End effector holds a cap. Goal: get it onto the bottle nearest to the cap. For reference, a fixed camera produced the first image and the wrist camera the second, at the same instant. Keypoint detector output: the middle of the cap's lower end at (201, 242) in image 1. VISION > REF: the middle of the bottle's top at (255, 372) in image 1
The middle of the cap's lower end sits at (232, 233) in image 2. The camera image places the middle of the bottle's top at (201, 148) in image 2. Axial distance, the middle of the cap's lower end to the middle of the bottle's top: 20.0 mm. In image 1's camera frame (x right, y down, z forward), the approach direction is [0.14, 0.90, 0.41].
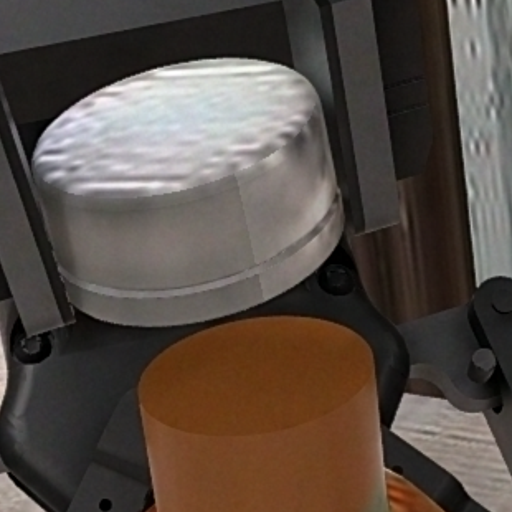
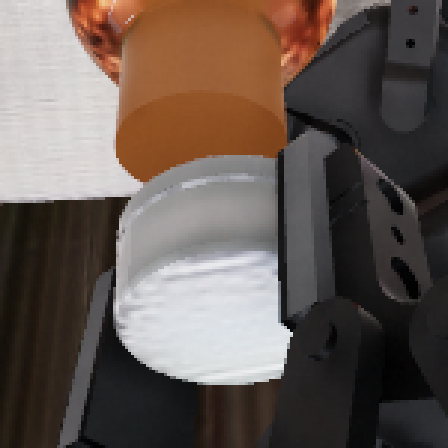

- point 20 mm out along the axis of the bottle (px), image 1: (234, 246)
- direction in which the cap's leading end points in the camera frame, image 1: [0.20, 0.84, 0.50]
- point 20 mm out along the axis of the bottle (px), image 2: (202, 234)
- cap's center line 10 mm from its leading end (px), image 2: (234, 278)
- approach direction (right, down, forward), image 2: [-0.07, -0.74, 0.67]
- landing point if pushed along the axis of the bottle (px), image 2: (229, 146)
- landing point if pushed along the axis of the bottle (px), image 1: (222, 367)

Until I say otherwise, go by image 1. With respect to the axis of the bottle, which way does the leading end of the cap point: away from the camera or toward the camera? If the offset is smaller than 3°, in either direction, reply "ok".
away

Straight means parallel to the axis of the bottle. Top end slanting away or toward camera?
toward

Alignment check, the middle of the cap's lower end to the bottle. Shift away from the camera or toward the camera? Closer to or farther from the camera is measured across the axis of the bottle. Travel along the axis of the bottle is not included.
toward

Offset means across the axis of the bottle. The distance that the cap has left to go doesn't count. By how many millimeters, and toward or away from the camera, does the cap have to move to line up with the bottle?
3.1 mm toward the camera.

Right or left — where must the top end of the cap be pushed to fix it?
It must be pushed to the right.
